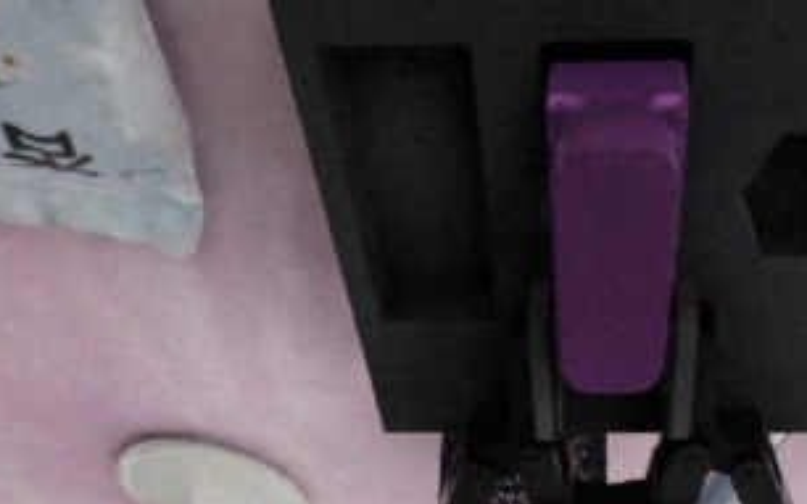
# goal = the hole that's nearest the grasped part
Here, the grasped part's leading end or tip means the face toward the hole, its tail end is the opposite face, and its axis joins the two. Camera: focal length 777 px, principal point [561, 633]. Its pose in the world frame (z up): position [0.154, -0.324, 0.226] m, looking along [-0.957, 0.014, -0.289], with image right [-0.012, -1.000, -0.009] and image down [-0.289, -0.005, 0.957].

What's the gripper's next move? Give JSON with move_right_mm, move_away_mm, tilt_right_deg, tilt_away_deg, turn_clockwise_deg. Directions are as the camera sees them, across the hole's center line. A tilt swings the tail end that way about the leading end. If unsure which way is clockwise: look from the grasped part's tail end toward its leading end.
{"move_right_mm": -0.9, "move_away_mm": -1.3, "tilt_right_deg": 1, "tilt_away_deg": 2, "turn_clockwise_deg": 1}

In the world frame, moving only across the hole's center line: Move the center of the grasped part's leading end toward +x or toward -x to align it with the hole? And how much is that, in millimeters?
1 mm +x

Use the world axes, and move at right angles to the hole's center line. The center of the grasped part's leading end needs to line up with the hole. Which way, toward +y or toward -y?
+y

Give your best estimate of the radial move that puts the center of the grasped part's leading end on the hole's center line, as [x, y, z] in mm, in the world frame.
[1.2, 1.0, -0.4]

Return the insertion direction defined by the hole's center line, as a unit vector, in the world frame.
[-0.31, -0.02, -0.95]

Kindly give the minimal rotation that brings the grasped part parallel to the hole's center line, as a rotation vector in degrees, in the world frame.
[1, -2, 0]

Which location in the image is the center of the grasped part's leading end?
[614, 208]

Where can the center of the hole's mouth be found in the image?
[610, 200]

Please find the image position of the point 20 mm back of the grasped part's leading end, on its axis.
[613, 249]

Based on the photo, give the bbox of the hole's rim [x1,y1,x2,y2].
[535, 39, 694, 320]

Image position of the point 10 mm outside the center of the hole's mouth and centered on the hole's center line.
[610, 221]

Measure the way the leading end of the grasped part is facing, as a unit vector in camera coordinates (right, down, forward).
[0.04, -0.81, 0.59]

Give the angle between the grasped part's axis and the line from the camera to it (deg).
25

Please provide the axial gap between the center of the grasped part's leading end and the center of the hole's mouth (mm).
2

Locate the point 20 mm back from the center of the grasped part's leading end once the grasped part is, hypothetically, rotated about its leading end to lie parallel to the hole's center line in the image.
[615, 251]

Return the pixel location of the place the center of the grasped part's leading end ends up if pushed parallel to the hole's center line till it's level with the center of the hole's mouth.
[614, 205]
